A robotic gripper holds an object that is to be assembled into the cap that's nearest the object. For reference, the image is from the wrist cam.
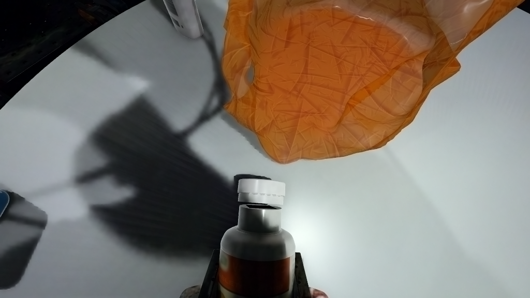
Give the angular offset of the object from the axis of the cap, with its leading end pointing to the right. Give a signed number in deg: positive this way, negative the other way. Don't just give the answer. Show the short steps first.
Leading end at (260,206)
50 mm back along its center line: (255,279)
If it were straight, that would be at (254,281)
The difference has a component of 0.8 px to the right
At about 1.41 px/mm, that's 0.8 / 1.41 = 0.6 mm
Its rear end leans asin(0.6 / 50) = 1° that way, so its leading end points to the left
So: -1
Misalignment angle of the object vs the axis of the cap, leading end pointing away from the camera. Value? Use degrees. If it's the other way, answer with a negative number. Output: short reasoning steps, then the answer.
Leading end at (260,206)
50 mm back along its center line: (255,279)
If it were straight, that would be at (254,281)
The difference has a component of 2.5 px further from the camera
At about 0.6 px/mm, that's 2.5 / 0.6 = 4.2 mm
Its rear end leans asin(4.2 / 50) = 5° that way, so its leading end points nearer to the camera
So: -5
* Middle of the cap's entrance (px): (260,202)
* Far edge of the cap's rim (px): (260,202)
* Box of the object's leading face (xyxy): [239, 204, 281, 209]
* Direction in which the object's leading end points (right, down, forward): [0.06, -0.98, 0.20]
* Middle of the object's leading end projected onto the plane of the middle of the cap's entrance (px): (260,203)
